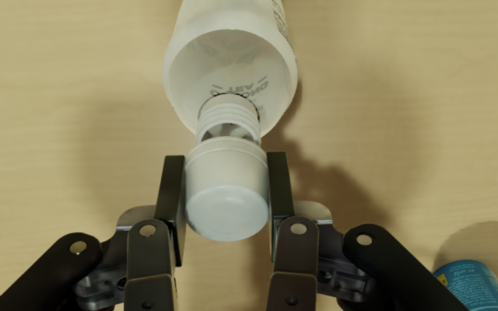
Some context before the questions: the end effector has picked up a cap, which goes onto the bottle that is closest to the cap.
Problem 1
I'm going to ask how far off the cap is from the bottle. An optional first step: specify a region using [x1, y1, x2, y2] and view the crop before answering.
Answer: [130, 100, 270, 240]
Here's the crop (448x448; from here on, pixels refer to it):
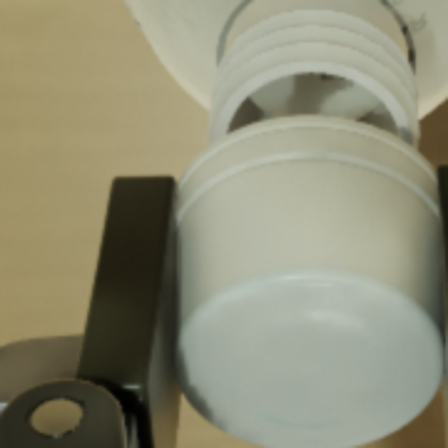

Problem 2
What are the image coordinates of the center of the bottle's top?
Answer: [313, 147]

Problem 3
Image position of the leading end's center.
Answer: [310, 219]

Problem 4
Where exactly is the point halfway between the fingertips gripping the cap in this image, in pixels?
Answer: [311, 236]

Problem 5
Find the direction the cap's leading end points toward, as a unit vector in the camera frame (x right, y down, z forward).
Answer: [-0.03, -0.68, 0.74]

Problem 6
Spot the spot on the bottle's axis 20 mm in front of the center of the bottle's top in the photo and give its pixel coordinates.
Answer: [310, 242]

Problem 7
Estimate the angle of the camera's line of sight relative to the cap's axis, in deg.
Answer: 44

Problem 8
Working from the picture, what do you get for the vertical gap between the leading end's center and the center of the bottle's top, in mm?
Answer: 15.2

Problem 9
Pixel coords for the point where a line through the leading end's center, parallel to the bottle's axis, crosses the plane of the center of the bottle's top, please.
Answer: [312, 148]

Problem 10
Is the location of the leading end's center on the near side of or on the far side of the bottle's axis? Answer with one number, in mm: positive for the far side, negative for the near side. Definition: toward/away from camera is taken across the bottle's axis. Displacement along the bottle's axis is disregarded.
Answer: +0.1

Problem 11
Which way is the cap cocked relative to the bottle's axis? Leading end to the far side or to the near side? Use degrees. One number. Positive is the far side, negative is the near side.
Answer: -8

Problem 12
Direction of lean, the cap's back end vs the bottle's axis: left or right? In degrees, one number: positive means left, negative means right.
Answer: -1
